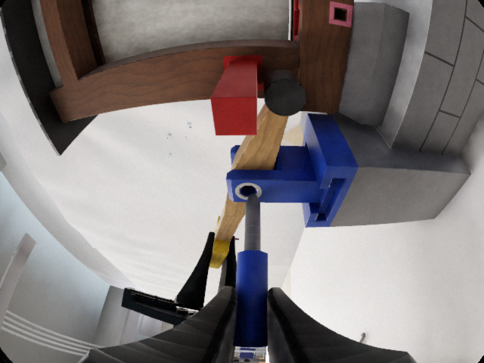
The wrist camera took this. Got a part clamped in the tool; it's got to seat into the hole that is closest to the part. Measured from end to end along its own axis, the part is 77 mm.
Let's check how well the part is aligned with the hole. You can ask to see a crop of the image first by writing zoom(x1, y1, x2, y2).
zoom(190, 160, 290, 260)
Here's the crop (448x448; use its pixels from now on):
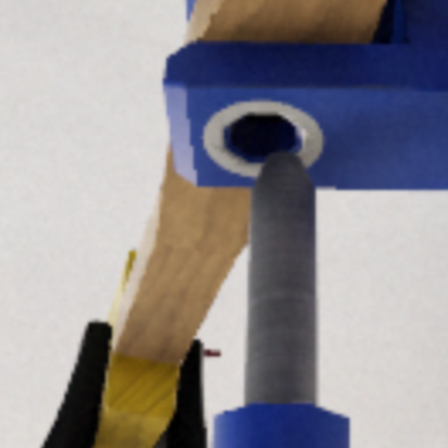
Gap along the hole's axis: 1.8 mm
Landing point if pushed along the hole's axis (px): (283, 149)

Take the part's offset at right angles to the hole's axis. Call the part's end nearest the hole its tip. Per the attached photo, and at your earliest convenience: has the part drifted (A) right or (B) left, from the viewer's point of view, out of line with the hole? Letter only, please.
A

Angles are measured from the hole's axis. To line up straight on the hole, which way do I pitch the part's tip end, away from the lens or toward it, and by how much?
Away from the lens, 3.8°
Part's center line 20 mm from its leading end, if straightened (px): (280, 299)

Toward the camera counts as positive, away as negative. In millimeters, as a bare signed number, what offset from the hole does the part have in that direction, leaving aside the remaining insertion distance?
-1.5

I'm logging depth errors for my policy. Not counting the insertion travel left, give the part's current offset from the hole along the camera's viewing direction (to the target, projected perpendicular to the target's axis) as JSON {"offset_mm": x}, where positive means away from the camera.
{"offset_mm": 1.5}
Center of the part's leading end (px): (283, 160)
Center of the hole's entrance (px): (262, 140)
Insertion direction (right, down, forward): [0.05, -0.73, 0.68]
